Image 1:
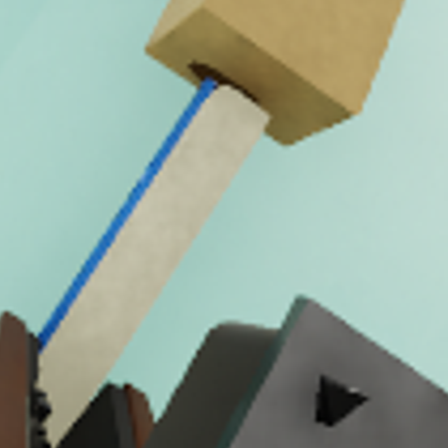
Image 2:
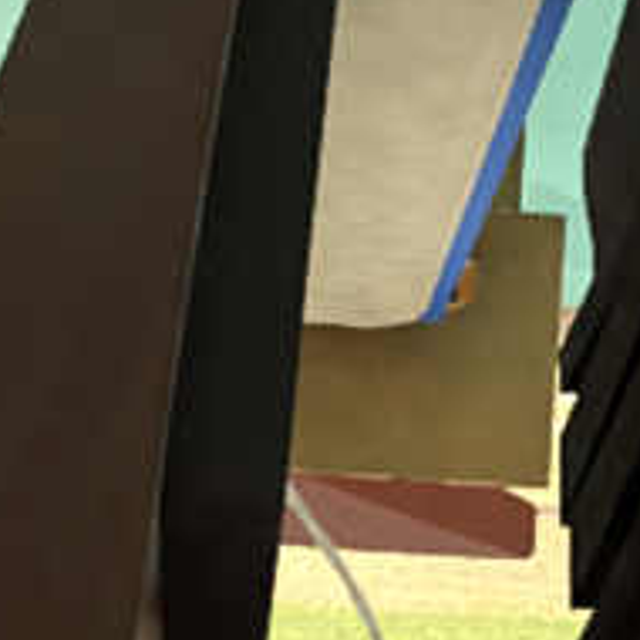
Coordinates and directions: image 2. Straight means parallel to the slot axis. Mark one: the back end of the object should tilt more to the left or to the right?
left
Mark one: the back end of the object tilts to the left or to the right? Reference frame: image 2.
right
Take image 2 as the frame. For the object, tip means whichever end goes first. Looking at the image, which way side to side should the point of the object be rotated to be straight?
Right
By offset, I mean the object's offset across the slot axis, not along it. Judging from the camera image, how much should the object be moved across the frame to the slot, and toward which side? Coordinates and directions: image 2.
2.3 mm toward the right
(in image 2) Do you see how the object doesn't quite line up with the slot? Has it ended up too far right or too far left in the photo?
It's ended up too far left.
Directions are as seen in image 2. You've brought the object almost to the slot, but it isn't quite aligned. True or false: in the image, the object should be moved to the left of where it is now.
False
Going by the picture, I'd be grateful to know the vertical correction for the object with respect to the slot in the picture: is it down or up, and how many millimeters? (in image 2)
Up, 2.5 mm
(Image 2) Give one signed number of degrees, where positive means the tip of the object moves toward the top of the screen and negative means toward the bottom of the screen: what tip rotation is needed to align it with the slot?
17
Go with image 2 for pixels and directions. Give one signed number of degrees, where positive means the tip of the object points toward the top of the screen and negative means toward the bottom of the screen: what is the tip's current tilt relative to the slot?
-17
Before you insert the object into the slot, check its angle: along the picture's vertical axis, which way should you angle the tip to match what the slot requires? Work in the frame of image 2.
Up
